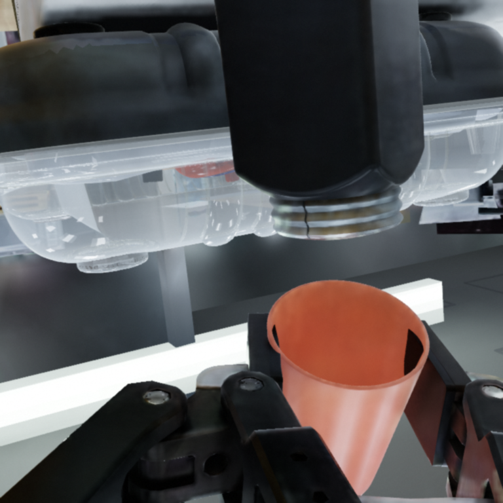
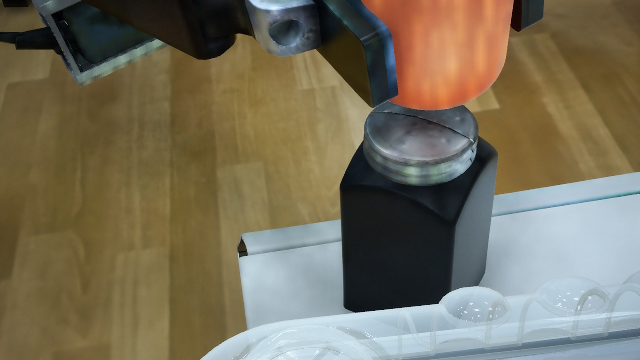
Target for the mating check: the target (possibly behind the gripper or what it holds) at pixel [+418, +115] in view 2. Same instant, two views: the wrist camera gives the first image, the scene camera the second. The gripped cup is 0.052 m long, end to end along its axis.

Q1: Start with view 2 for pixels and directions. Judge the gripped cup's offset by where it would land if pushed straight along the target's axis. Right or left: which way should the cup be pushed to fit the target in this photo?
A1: It should be pushed to the left.
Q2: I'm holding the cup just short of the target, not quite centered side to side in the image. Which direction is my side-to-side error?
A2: Rightward.
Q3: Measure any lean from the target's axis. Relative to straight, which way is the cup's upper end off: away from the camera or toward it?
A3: Its upper end is off toward the camera.
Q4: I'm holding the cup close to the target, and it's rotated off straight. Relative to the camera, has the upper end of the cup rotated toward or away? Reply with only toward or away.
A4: toward
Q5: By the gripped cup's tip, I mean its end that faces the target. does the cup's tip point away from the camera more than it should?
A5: yes
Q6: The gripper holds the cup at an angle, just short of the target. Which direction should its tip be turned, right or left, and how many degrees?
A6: Right, 6 degrees
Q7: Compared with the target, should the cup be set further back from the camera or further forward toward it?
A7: Further back
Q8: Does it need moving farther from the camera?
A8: Yes.
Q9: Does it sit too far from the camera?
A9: No.
